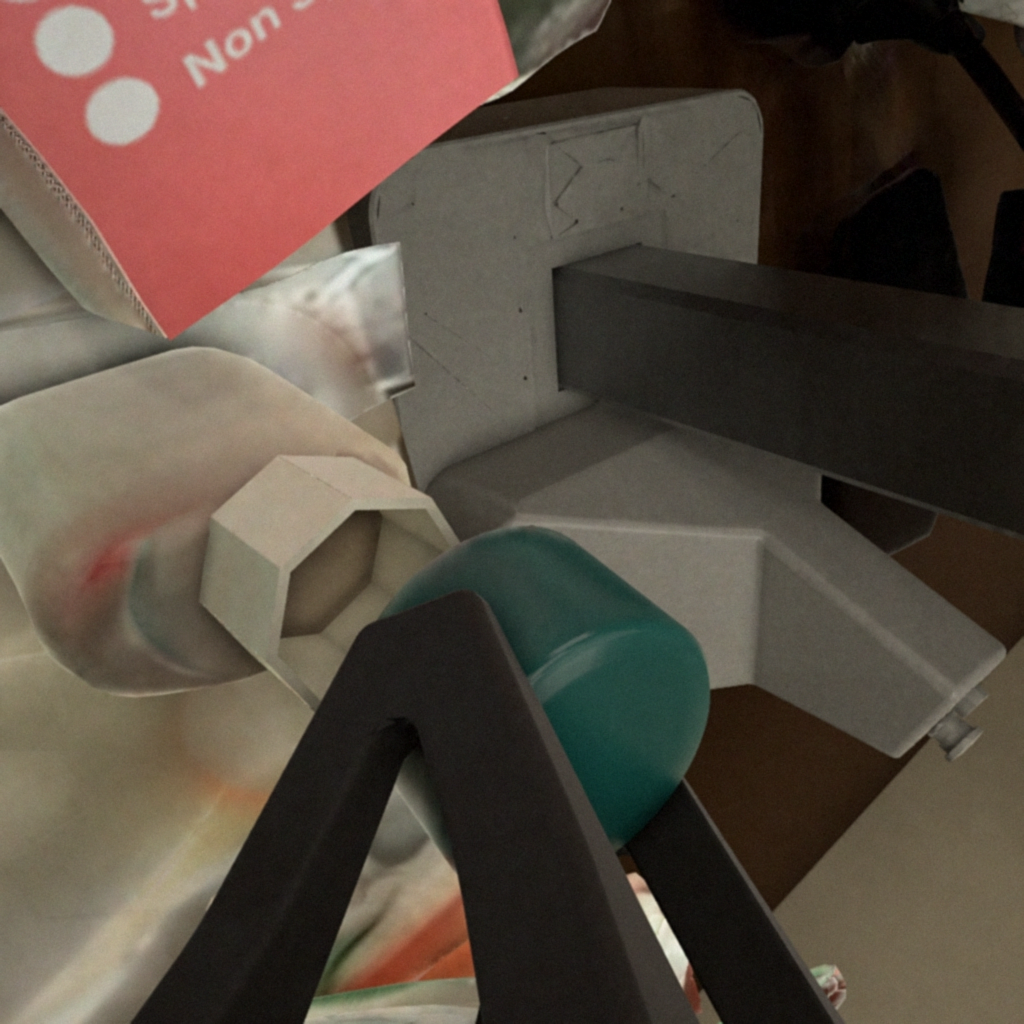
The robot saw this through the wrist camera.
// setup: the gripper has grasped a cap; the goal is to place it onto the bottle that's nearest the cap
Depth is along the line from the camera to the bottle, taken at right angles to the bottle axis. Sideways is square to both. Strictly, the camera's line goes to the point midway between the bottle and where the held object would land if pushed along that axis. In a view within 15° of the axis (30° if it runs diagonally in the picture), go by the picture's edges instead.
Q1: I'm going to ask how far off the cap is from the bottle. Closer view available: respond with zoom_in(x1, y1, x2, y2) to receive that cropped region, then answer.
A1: zoom_in(160, 300, 740, 880)
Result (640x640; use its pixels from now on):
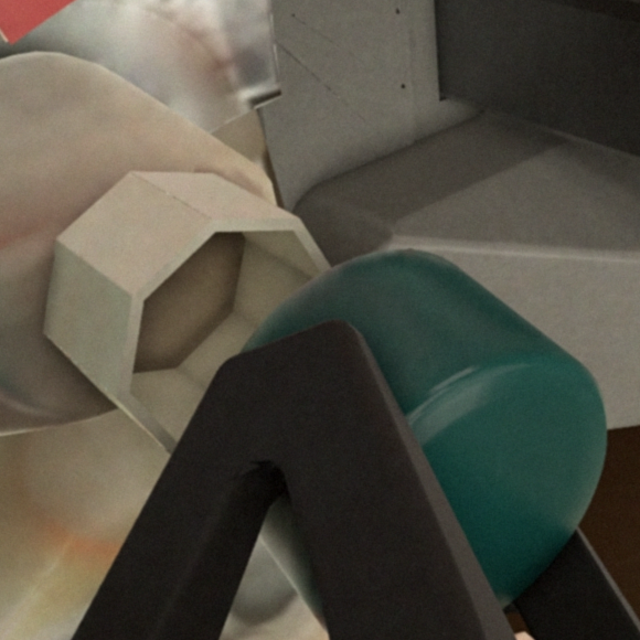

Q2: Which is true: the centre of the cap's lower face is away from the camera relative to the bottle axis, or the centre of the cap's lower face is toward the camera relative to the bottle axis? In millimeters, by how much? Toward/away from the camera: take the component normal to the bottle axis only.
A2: away, 8.9 mm

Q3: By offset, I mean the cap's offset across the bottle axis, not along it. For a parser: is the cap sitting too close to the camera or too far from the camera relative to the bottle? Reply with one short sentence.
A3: It is too far from the camera.

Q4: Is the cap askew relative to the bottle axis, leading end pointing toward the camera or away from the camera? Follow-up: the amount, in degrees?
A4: away, 1 deg

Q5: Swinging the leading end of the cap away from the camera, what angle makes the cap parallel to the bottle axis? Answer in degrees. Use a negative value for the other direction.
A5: -1

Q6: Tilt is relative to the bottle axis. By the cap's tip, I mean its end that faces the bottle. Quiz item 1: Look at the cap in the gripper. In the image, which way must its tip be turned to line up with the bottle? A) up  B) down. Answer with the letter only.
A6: B

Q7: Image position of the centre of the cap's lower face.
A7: (358, 392)

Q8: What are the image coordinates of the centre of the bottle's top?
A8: (236, 336)

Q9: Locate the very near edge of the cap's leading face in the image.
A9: (260, 323)

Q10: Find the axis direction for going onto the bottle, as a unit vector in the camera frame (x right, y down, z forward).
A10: [-0.65, -0.32, 0.69]

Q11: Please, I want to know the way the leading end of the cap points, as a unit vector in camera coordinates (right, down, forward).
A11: [-0.54, -0.44, 0.72]

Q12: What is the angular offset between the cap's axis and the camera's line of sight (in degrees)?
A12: 49 deg

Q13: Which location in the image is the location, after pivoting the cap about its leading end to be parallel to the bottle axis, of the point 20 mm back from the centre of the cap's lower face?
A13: (487, 477)

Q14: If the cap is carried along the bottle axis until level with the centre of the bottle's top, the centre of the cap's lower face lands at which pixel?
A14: (294, 349)
